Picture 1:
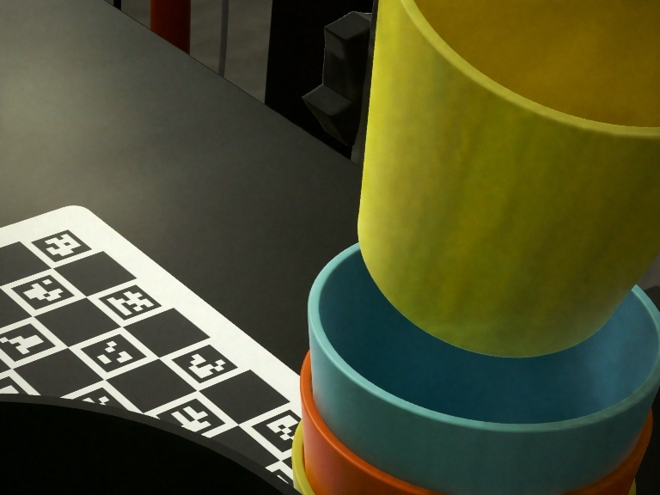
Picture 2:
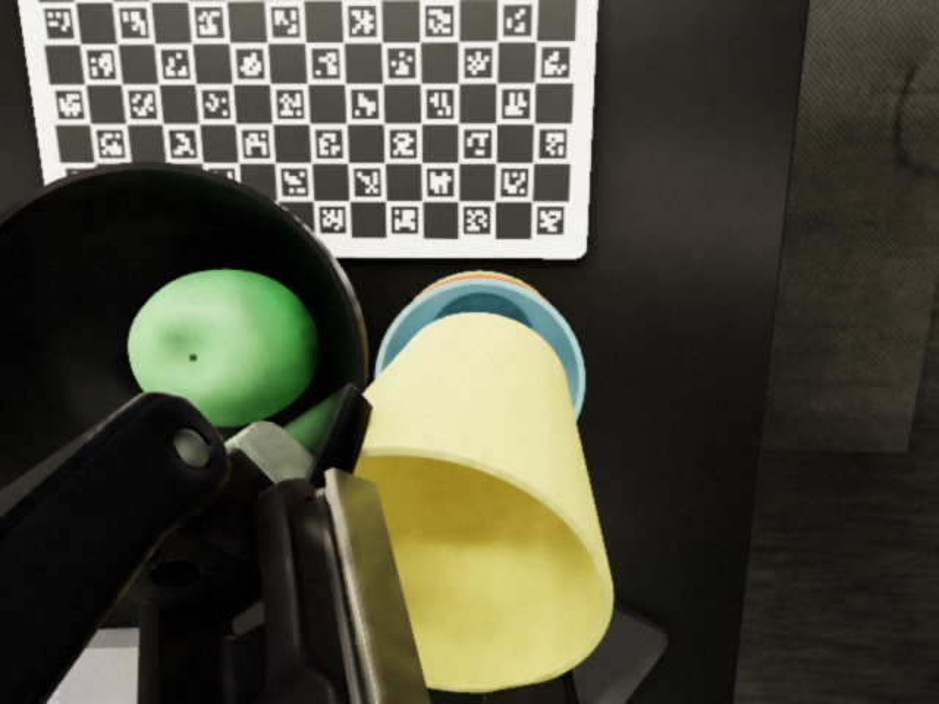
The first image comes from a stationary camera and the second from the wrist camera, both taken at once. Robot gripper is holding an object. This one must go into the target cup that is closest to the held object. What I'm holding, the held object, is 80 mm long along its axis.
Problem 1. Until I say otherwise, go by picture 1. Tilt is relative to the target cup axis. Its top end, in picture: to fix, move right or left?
left
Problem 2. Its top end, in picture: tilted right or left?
right
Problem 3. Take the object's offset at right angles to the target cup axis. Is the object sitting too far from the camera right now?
Yes
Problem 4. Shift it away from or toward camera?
Toward
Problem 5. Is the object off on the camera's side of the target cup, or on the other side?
the other side
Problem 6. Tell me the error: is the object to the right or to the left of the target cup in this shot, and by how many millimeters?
To the left, 1.8 millimeters
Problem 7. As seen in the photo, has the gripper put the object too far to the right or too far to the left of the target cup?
It has put it too far to the left.
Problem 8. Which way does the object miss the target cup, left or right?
left
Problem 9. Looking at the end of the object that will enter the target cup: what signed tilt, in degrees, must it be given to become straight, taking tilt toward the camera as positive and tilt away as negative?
18°
